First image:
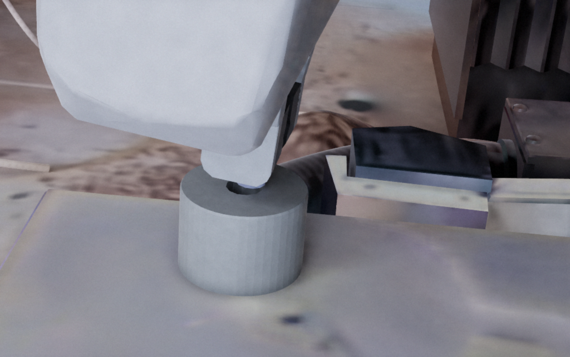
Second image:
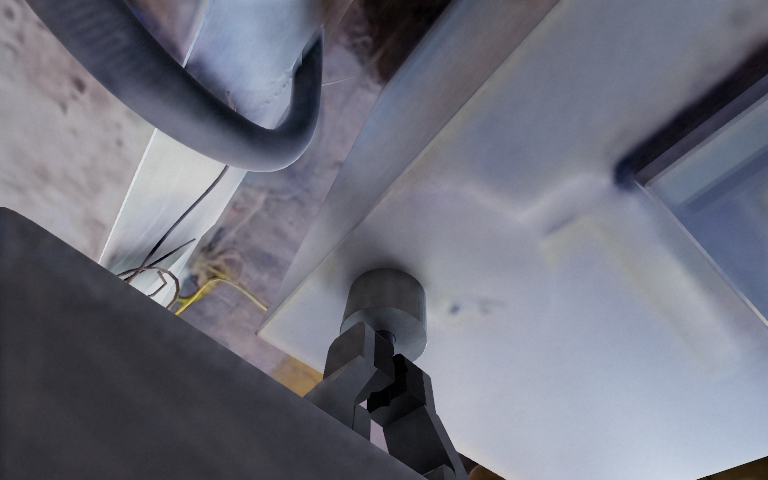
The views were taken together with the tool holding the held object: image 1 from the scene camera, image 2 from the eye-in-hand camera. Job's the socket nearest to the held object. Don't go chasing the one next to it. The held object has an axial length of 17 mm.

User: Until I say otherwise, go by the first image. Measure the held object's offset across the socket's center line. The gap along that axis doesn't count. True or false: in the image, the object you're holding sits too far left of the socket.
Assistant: False
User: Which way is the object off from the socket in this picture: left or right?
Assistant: right
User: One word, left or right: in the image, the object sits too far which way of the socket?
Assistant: right
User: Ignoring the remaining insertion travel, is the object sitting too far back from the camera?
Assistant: Yes.
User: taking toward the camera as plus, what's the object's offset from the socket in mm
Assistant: -0.7 mm
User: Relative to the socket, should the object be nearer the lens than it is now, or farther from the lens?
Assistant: Nearer
